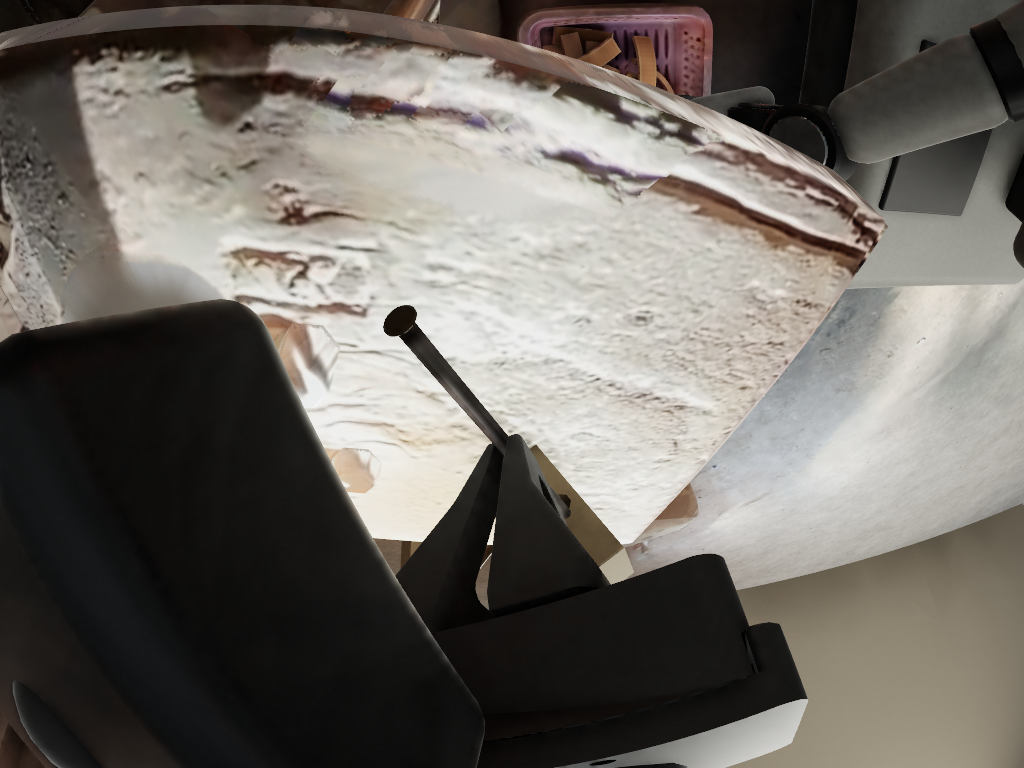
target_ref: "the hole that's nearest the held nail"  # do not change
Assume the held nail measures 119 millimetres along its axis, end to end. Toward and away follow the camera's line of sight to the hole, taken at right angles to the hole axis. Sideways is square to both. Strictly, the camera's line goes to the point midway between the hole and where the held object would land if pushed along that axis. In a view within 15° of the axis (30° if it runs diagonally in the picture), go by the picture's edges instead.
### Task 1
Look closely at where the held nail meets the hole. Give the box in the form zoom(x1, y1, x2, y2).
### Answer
zoom(520, 470, 620, 570)
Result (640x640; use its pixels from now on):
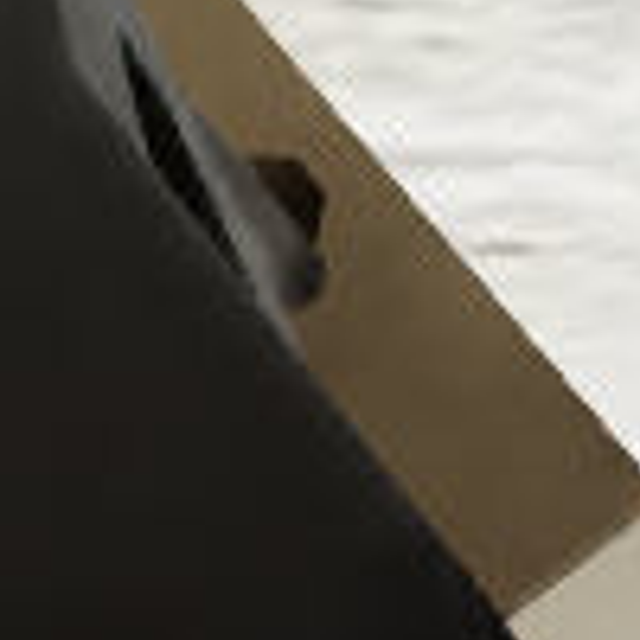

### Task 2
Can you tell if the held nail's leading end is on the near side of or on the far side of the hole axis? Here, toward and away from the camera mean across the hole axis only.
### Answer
near side

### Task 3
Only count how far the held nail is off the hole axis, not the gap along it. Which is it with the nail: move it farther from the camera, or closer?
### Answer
Move it farther from the camera, 7.6 mm.
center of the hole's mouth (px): (260, 213)
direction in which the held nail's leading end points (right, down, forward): [0.40, 0.56, 0.72]
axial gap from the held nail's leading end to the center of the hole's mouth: 4.2 mm
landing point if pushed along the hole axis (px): (305, 306)
